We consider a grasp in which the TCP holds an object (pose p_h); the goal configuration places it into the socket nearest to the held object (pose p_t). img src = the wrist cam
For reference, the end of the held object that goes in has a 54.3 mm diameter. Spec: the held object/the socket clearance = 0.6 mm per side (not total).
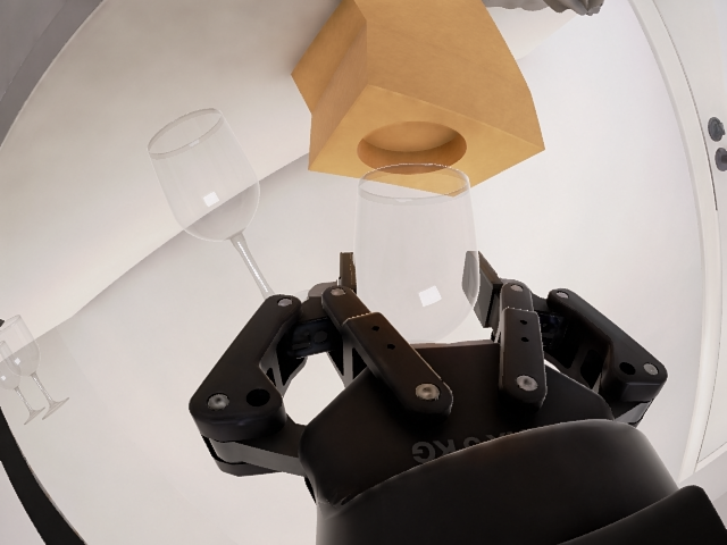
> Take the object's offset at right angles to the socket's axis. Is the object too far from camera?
No
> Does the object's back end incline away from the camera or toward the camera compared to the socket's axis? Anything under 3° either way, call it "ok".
Away
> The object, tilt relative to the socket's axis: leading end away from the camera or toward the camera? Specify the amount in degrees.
Toward, 6°
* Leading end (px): (413, 182)
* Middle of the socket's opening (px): (412, 151)
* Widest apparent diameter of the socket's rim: 109 px
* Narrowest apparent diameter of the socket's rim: 53 px
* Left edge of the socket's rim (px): (357, 155)
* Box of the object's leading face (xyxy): [357, 162, 468, 197]
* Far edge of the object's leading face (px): (414, 197)
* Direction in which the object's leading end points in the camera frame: [-0.01, -1.00, 0.06]
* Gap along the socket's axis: 20 mm
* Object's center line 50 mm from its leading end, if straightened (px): (418, 289)
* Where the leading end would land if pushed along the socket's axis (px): (410, 145)
